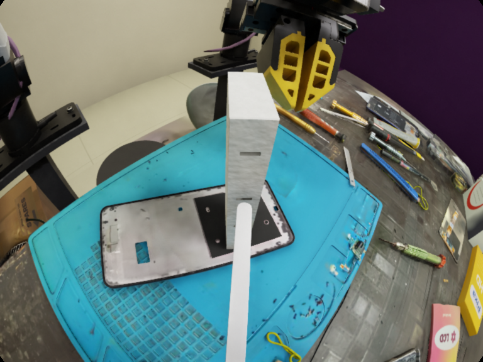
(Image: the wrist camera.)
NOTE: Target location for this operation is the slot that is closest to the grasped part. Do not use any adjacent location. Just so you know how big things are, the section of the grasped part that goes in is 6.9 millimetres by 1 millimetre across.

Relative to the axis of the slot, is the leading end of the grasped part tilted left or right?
Right
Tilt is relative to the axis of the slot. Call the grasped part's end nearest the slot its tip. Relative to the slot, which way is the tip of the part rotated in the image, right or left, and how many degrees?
Right, 7 degrees
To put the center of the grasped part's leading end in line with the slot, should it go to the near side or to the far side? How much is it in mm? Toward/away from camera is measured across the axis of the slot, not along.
3.8 mm to the far side
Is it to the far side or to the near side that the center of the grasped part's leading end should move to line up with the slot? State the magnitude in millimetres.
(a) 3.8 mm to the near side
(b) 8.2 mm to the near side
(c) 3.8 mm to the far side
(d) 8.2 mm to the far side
c
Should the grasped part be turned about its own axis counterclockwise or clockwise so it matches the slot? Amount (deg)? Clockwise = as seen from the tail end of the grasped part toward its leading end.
Hard to tell from this view: somewhere between 12 degrees clockwise and 18 degrees counterclockwise. I'd look again from closer, or from another side.
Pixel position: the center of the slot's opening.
(244, 199)
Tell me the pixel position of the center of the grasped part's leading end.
(244, 202)
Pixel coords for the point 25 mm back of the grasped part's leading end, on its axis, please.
(241, 256)
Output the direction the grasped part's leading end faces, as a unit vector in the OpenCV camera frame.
[0.05, -0.81, 0.58]
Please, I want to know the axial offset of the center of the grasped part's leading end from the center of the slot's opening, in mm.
4.5
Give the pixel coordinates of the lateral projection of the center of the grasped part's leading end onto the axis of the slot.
(244, 207)
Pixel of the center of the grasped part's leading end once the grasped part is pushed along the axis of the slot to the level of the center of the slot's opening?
(244, 194)
